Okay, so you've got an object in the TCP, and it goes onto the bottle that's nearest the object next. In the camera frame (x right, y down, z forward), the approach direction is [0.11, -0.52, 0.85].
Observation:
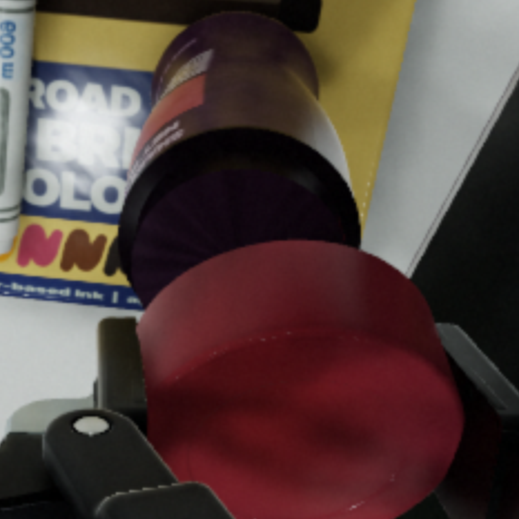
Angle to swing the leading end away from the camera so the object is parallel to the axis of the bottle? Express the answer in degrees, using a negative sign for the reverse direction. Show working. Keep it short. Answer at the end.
Leading end at [279, 358]
20 mm back along its center line: [295, 452]
If it were straight, that would be at [285, 434]
The difference has a component of 20.3 px away from the camera
At about 5.35 px/mm, that's 20.3 / 5.35 = 3.8 mm
Its tail end leans asin(3.8 / 20) = 11° that way, so its leading end points towards the camera
Answer: 11

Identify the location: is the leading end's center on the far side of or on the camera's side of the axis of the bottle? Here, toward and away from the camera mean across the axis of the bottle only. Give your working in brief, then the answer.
Leading end at [279, 358], bottle at [238, 268]
Gap along the axis ≈ 34.9 mm
Pushed straight on, it lands at [271, 259]
Its miss has a component of 7.4 px towards the camera
Scale that way ≈ 4.52 px/mm
Offset = 7.4 / 4.52 = 1.6 mm
Answer: camera's side
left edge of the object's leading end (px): [129, 372]
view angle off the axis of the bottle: 28°
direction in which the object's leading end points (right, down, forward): [0.02, -0.66, 0.75]
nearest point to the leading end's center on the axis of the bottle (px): [240, 368]
